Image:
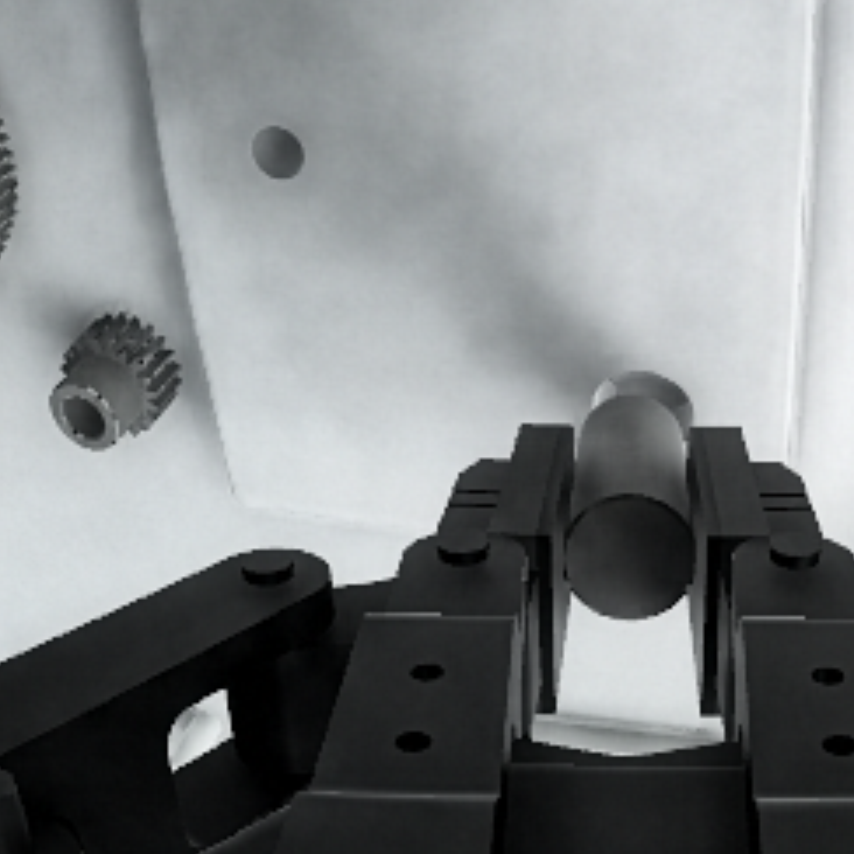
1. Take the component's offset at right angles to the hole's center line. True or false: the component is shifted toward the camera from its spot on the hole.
True

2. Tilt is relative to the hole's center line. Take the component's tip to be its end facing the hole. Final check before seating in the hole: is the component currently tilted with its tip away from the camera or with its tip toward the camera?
It is tilted with its tip 22.0° away from the camera.

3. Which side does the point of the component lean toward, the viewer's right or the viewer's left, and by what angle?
The viewer's left, 4.2°

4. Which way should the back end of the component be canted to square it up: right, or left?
It should be canted left.
